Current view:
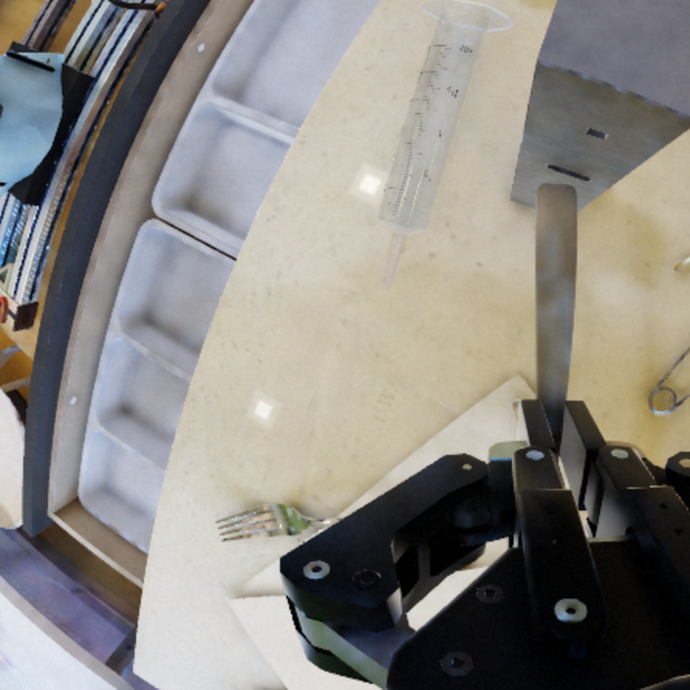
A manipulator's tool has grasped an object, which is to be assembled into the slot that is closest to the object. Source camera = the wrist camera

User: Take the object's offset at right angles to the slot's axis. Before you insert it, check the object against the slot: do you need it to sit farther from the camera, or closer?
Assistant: Farther
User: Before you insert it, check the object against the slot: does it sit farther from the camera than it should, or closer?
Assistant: Closer
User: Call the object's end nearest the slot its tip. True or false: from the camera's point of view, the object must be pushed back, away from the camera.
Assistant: True
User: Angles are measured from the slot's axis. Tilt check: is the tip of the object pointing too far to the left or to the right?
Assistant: left
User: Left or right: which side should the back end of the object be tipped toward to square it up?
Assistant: Left
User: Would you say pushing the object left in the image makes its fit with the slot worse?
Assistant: Yes
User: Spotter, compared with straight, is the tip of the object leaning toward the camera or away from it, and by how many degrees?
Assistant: Away from the camera, 5°
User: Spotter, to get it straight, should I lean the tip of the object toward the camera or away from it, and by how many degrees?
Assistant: Toward the camera, 5°
